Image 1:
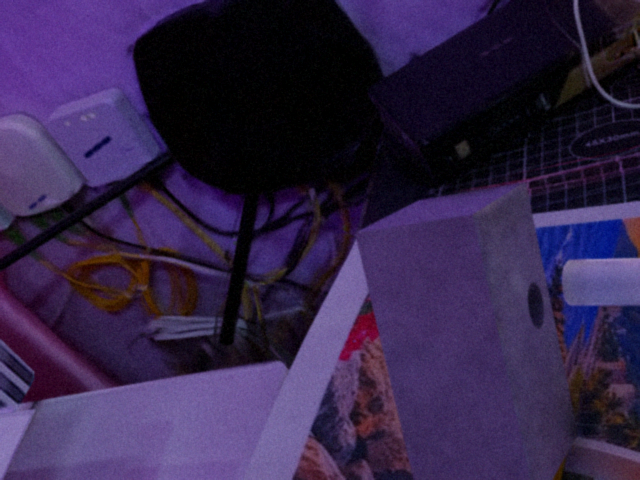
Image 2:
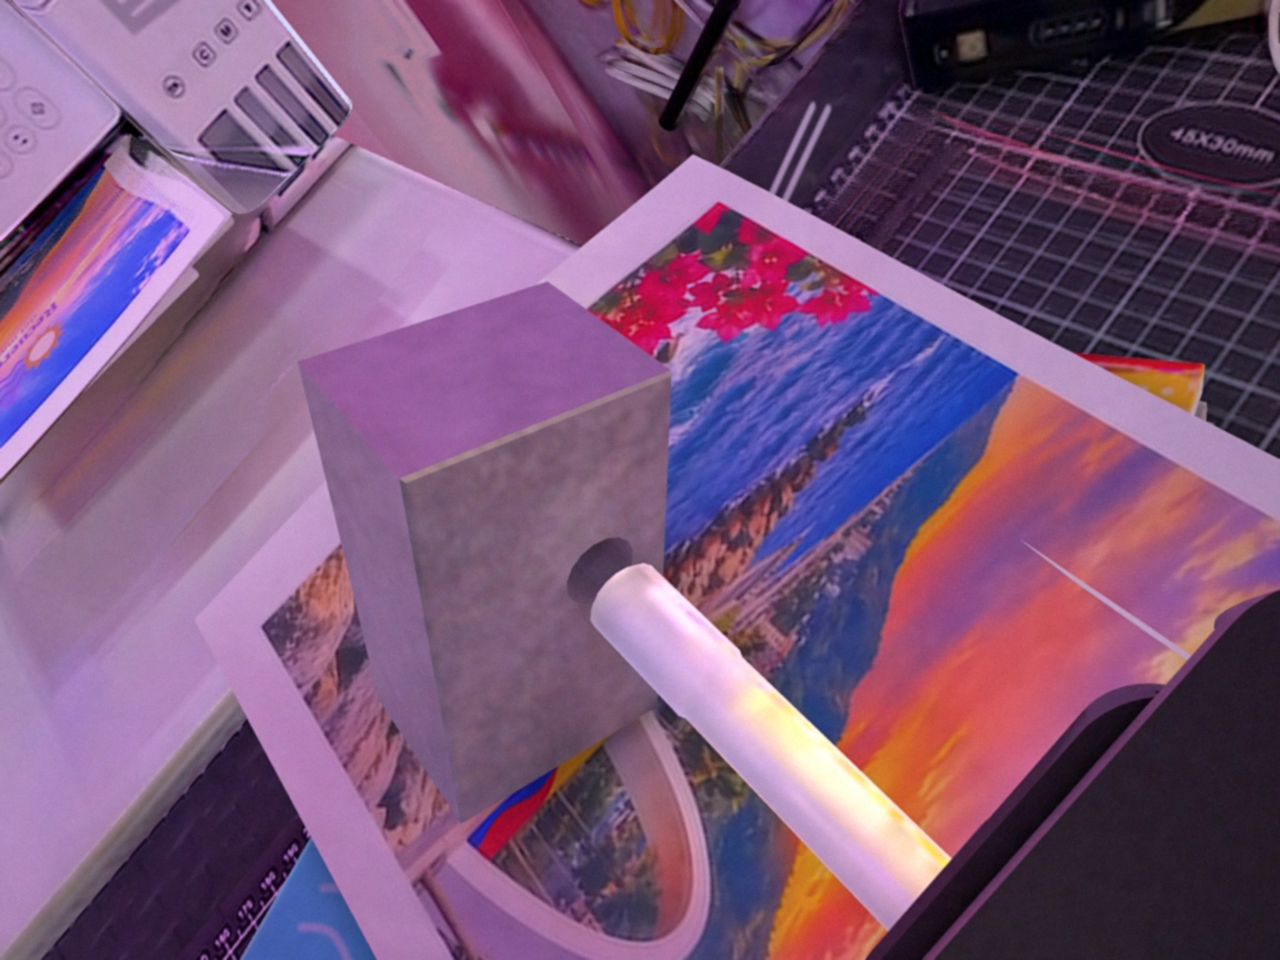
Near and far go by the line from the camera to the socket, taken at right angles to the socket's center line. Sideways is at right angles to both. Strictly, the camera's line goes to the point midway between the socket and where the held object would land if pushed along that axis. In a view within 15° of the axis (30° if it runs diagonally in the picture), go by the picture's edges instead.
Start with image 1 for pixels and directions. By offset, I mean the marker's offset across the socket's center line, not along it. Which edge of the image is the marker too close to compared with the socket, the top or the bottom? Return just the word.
top
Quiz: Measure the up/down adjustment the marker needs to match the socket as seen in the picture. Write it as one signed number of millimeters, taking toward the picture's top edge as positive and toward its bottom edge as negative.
-6.1 mm
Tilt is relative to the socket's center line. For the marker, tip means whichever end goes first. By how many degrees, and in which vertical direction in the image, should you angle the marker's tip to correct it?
5° down
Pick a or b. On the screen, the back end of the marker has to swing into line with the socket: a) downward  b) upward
b
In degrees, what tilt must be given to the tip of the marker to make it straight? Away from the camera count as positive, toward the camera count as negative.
+5°
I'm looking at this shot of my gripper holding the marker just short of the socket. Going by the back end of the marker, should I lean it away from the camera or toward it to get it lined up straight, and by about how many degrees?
Toward the camera, 5°
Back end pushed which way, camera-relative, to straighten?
Toward the camera.
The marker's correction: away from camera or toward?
Away from the camera.
